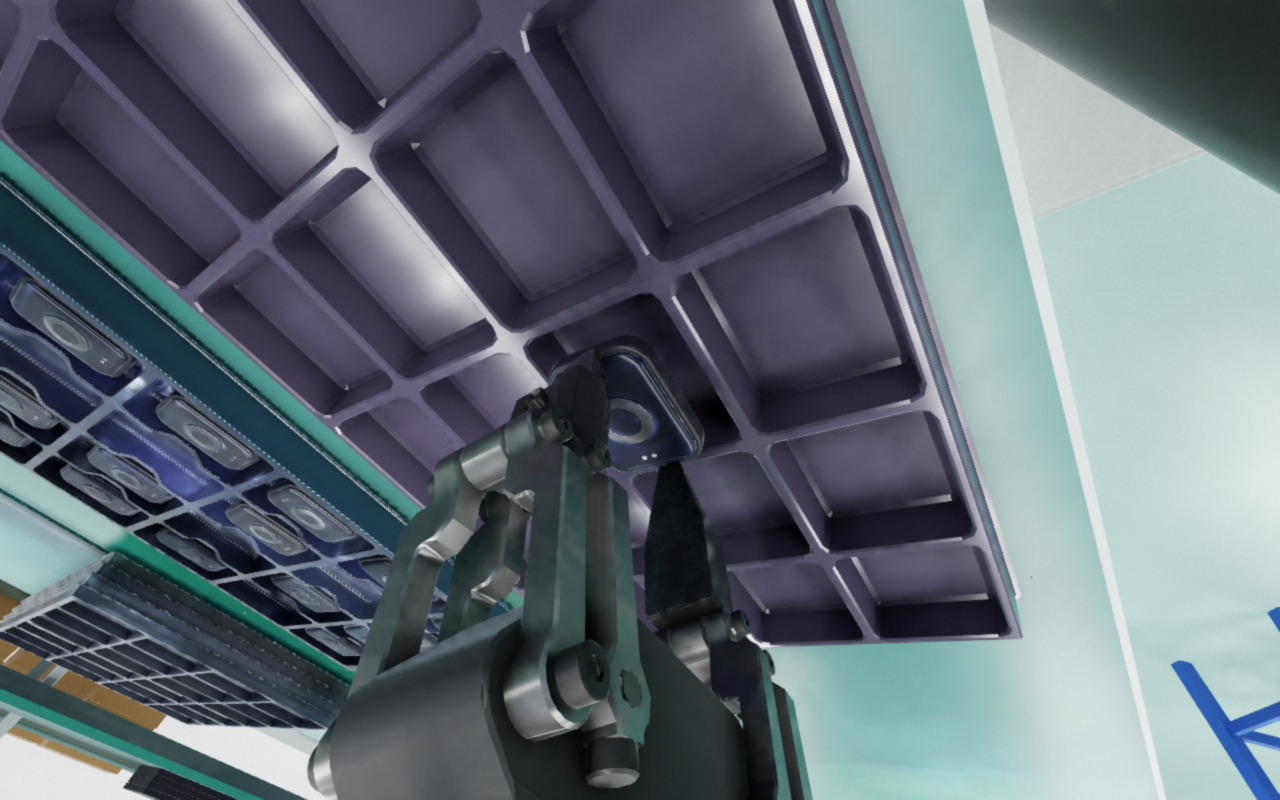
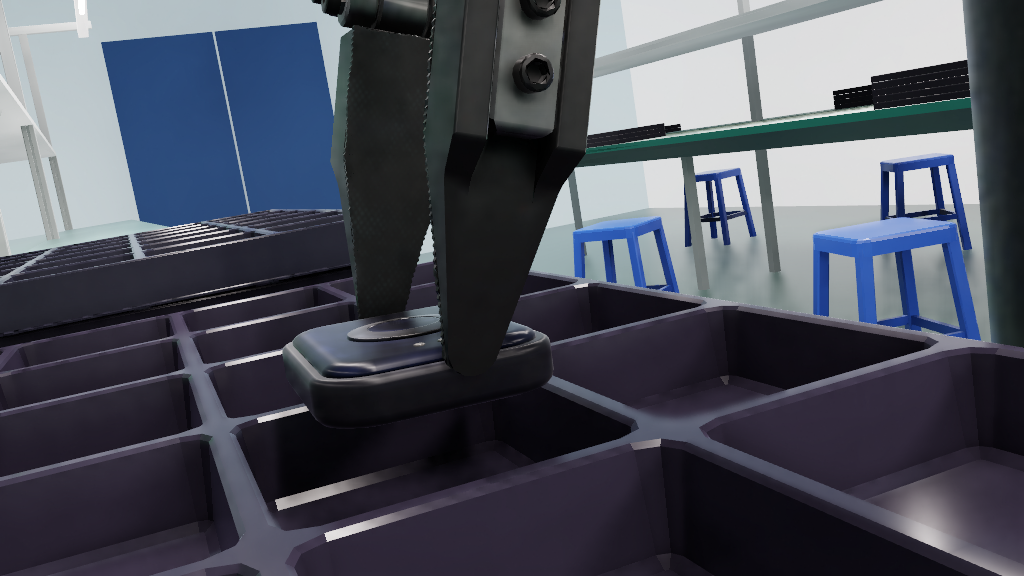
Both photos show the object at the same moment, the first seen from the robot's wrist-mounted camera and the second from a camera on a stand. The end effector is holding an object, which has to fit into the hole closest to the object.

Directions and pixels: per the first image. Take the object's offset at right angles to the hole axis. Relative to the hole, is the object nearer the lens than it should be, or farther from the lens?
Nearer
